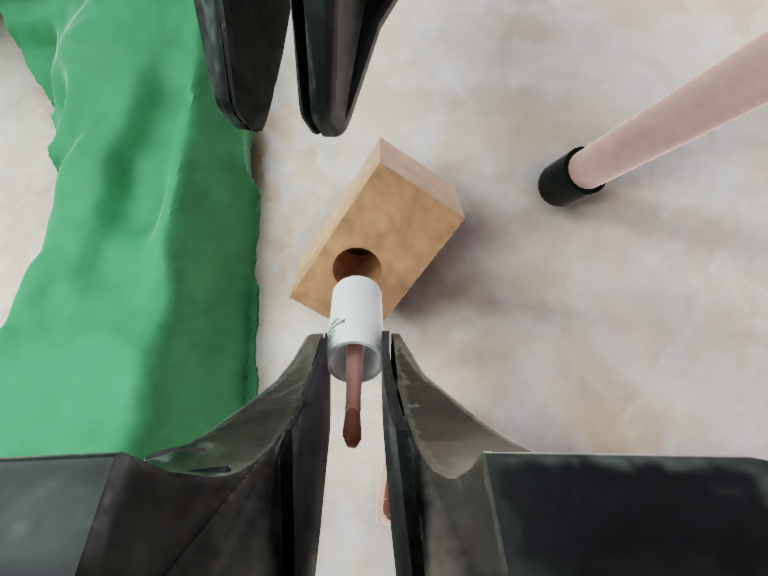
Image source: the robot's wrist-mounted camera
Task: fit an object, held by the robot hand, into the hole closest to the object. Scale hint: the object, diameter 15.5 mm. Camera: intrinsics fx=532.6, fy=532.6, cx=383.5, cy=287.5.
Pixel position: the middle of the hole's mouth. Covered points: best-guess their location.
[357, 270]

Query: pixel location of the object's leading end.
[357, 294]

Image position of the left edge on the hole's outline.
[332, 267]

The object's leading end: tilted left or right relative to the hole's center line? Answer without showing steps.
Left

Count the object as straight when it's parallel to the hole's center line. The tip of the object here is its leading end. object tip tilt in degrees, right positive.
-2

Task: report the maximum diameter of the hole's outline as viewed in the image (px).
49 px

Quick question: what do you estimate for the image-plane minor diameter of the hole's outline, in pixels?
43 px

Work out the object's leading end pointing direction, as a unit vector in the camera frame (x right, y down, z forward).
[-0.02, -0.57, 0.82]

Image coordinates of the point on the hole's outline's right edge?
[381, 272]

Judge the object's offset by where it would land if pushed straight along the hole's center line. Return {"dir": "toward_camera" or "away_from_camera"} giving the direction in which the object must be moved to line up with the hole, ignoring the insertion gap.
{"dir": "away_from_camera"}

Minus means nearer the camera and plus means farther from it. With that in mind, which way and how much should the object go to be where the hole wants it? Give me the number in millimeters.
+3.6 mm

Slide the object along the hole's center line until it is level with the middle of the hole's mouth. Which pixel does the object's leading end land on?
[360, 261]

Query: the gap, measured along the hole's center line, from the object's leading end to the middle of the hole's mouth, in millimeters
23.8 mm

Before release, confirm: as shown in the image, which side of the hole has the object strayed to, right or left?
Right

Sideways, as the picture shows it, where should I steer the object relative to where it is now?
Further left

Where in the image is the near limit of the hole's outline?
[359, 247]

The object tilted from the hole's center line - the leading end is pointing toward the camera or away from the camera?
Toward

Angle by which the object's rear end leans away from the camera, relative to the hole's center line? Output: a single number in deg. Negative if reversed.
6
